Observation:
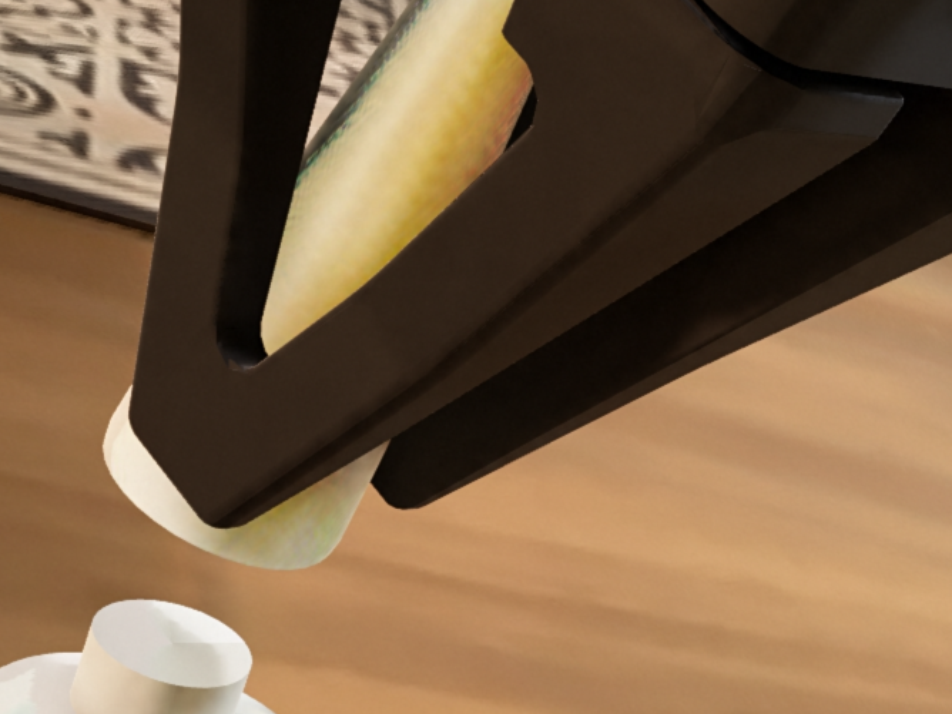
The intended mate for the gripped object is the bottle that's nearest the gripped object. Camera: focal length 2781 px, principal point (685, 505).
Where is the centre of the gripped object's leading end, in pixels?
(220, 491)

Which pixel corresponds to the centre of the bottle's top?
(173, 642)

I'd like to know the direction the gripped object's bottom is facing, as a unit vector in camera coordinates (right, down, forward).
[-0.49, 0.77, 0.41]

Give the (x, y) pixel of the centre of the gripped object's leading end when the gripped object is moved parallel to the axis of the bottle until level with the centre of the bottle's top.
(172, 638)

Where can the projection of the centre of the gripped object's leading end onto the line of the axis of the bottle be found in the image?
(221, 495)

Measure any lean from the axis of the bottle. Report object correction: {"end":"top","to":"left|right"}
{"end":"top","to":"left"}

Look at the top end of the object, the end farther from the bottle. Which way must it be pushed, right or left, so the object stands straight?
Left

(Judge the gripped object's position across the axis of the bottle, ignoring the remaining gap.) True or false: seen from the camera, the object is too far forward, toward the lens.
False

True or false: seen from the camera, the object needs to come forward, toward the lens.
True

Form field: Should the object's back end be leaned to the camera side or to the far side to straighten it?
The back end should be leaned 4.1° to the far side.

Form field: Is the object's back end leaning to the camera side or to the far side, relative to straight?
The back end leans 4.1° to the camera side.
